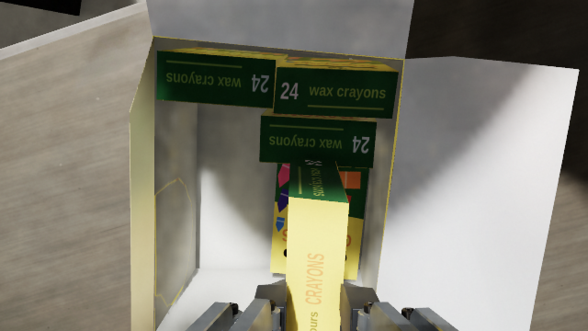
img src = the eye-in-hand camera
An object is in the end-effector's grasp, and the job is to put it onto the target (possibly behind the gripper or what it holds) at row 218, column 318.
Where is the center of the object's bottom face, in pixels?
(309, 234)

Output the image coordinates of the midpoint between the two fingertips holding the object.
(312, 285)

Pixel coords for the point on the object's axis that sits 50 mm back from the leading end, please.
(307, 276)

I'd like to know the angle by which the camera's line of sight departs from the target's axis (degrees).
19.5°

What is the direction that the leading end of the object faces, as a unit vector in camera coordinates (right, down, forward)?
[0.05, -0.28, 0.96]

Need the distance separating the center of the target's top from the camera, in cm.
35.3 cm

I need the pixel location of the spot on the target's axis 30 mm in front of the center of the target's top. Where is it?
(318, 233)

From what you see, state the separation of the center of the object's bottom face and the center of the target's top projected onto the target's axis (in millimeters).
68.6 mm

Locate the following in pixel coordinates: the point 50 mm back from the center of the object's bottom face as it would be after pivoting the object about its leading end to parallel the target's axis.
(308, 270)

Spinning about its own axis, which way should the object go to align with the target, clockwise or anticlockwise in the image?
It should go clockwise.

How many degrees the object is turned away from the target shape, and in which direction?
2.5° counterclockwise

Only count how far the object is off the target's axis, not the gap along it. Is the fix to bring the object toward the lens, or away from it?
Away from the lens, 14.4 mm.

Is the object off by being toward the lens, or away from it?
Toward the lens, 14.4 mm.

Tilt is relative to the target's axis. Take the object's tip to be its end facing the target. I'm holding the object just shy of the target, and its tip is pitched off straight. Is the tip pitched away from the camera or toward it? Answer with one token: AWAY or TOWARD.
TOWARD
